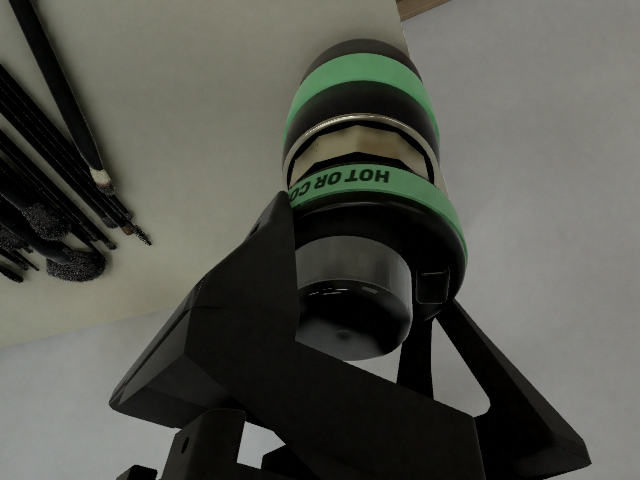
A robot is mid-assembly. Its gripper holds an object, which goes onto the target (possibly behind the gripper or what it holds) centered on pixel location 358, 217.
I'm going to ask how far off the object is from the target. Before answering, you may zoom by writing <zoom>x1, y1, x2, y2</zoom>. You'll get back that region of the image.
<zoom>240, 50, 540, 350</zoom>
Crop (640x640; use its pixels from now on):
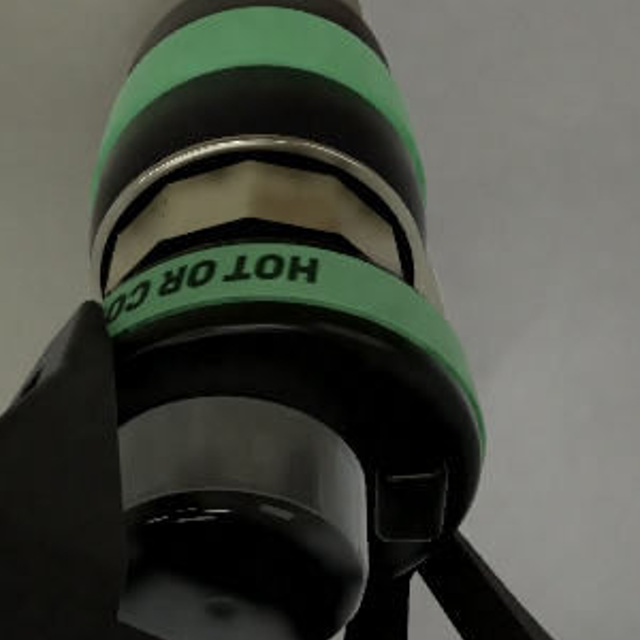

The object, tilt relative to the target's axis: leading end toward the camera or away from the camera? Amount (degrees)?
0°

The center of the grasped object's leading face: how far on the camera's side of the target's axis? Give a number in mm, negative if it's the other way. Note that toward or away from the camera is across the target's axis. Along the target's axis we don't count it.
4

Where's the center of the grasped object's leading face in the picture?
(260, 397)

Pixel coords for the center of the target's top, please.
(253, 356)

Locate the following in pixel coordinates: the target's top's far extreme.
(253, 463)

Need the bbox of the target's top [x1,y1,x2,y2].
[95, 219, 417, 463]

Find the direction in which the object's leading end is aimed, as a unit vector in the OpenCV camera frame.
[0.08, -0.70, 0.71]

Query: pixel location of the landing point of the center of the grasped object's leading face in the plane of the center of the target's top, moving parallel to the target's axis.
(261, 343)

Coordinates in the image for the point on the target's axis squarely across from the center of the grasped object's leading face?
(252, 410)
